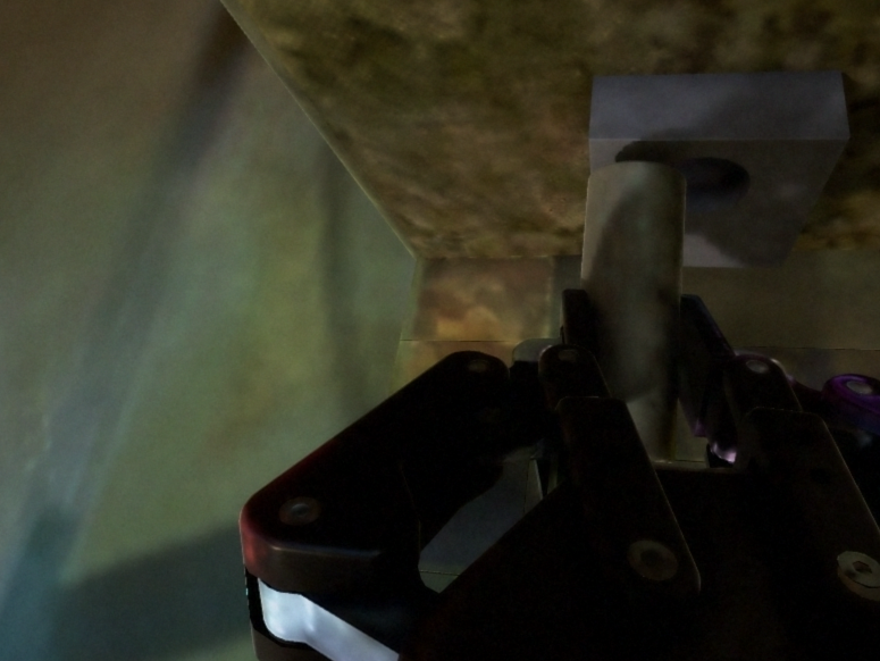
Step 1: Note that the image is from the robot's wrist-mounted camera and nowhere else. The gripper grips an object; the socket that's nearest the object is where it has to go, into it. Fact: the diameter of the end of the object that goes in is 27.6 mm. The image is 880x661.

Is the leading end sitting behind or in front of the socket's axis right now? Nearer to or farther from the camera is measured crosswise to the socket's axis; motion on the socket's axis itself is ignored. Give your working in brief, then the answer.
Leading end at (636, 180), socket at (699, 187)
Gap along the axis ≈ 11.9 mm
Pushed straight in, it lands at (637, 147)
Its miss has a component of 42.3 px toward the viewer
Scale that way ≈ 2.01 px/mm
Offset = 42.3 / 2.01 = 21.0 mm
=> in front
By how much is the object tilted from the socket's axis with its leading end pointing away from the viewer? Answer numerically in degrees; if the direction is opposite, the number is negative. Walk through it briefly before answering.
If it were straight, the object would be seen about 54° from end-on
It's seen about 66° from end-on
Its rear end leans 66 - 54 = 12° away from the viewer, so its leading end points toward the viewer
=> -12
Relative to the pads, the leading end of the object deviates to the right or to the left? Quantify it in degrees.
right, 2°
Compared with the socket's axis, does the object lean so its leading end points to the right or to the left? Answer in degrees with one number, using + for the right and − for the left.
2
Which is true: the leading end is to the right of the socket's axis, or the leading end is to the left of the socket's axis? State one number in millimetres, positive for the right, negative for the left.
-18.5
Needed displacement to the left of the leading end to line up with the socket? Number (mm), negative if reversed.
-18.5
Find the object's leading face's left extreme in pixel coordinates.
(588, 181)
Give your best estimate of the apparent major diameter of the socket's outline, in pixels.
100 px
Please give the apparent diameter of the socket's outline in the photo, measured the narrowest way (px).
55 px
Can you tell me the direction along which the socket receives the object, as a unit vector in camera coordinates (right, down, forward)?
[0.10, -0.91, 0.40]
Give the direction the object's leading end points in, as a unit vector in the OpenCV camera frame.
[0.09, -0.97, 0.21]
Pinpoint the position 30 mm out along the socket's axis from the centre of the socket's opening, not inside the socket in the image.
(701, 270)
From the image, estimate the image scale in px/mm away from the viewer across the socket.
1.9
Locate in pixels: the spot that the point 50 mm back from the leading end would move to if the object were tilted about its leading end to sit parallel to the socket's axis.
(631, 343)
